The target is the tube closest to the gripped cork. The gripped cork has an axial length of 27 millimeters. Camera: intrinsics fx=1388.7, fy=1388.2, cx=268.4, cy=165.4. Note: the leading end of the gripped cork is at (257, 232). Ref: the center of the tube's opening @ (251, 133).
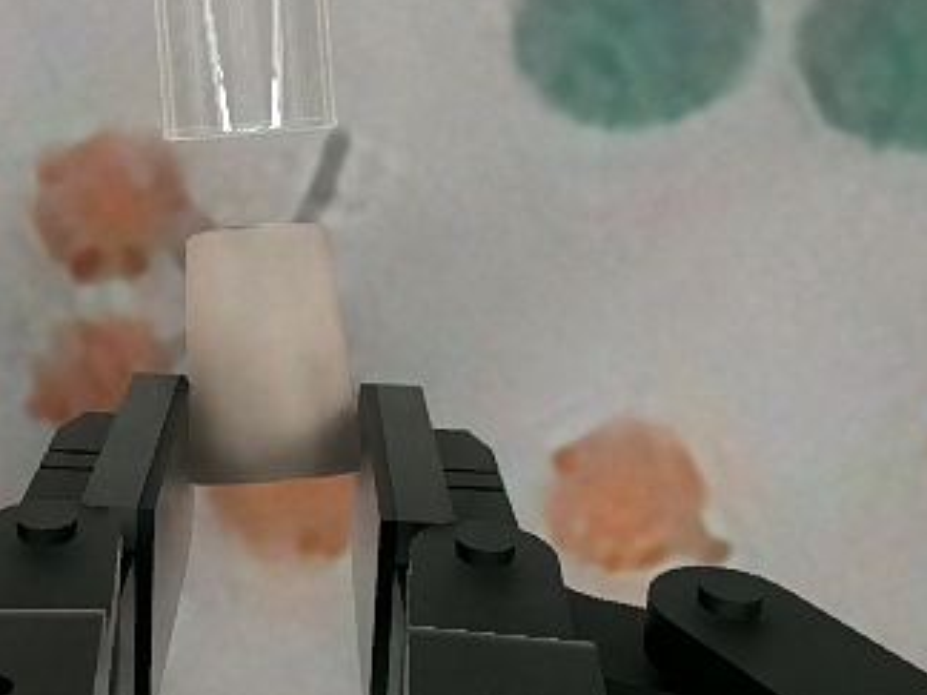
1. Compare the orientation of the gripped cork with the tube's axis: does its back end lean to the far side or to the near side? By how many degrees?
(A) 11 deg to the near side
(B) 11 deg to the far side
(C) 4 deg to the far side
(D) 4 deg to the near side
A
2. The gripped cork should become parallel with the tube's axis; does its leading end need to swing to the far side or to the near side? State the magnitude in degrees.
11 deg to the near side
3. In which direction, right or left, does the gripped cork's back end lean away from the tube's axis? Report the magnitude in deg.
0 deg
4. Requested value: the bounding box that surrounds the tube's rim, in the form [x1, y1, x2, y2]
[176, 127, 326, 140]
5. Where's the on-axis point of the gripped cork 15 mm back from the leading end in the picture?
(267, 366)
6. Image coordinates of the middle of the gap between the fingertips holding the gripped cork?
(273, 485)
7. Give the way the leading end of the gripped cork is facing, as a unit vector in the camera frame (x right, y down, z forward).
[-0.08, -0.98, 0.16]
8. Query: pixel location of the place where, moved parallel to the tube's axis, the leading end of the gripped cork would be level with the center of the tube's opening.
(249, 134)
